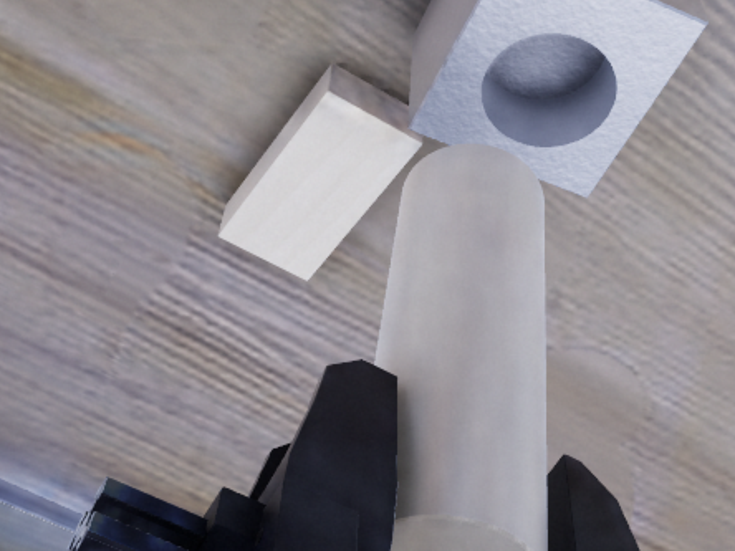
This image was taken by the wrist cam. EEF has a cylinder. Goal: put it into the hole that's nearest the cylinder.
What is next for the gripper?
Tilt the cylinder's rear end 4 degrees right, pivoting on its leading end. Shift the cylinder 18 mm right and 6 mm towards the camera. Then push it straight in.
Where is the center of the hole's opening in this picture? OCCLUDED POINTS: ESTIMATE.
(548, 92)
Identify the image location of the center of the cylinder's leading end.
(472, 202)
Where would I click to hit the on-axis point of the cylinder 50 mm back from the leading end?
(458, 376)
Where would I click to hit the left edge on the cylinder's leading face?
(402, 204)
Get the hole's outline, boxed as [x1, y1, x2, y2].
[481, 33, 616, 147]
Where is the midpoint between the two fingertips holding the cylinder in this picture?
(444, 463)
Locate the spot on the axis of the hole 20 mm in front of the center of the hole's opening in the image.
(555, 143)
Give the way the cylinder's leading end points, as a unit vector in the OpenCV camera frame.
[0.07, -0.57, 0.82]
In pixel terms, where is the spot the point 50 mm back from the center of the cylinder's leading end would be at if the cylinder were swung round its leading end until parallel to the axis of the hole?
(476, 381)
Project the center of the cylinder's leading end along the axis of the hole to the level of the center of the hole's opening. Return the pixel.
(470, 120)
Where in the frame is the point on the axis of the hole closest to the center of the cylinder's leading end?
(558, 172)
